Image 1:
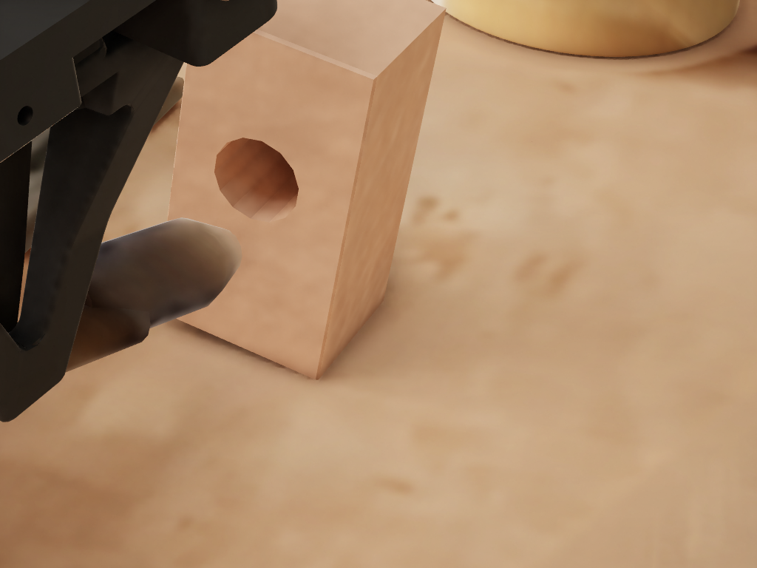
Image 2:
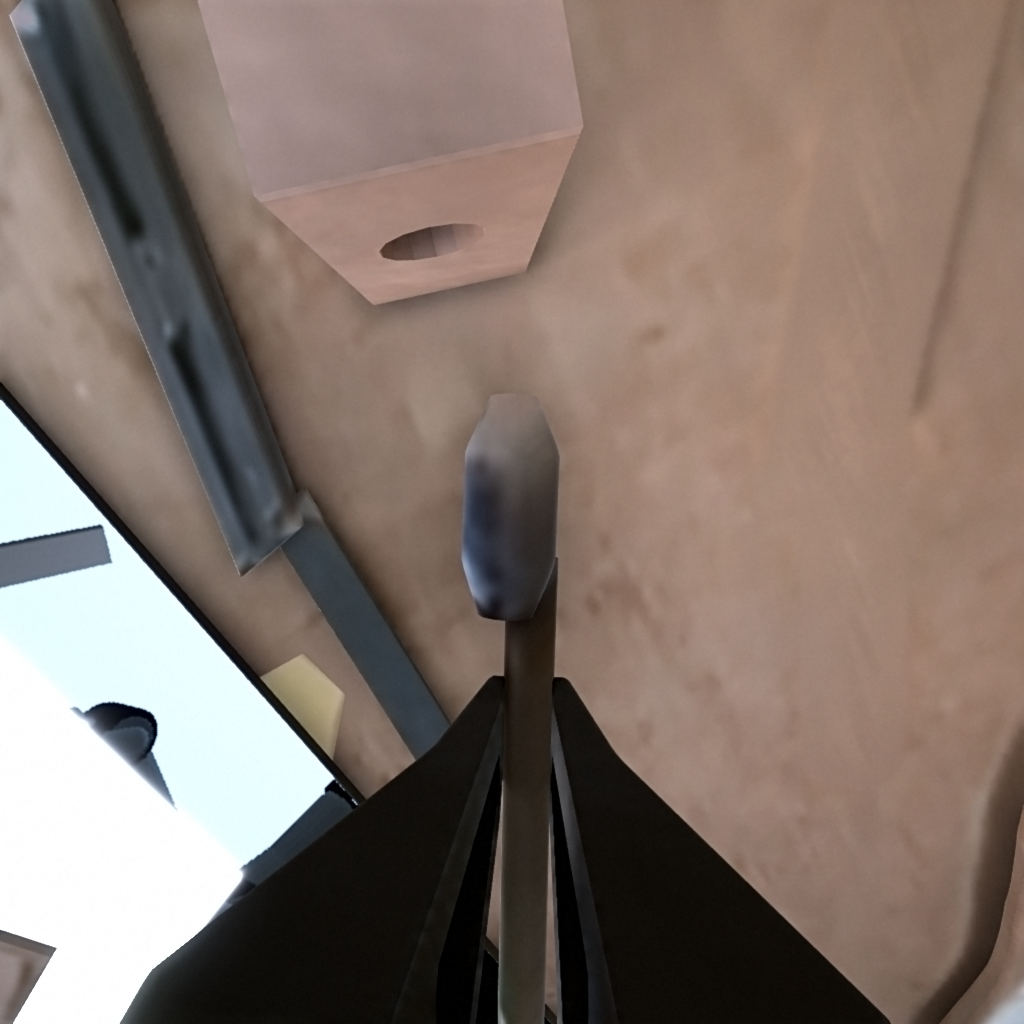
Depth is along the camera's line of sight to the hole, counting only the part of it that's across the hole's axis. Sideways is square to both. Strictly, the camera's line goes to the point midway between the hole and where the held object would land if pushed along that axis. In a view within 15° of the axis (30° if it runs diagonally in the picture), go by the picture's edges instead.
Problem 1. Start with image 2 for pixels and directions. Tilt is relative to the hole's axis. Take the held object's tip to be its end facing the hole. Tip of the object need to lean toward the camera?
Yes
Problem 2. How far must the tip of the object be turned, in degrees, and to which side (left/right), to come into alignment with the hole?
14 degrees, left
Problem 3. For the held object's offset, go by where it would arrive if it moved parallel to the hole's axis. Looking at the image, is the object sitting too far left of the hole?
No
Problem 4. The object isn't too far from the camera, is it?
No, it isn't.
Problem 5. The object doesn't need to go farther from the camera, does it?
Yes, it does.
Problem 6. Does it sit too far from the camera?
No.
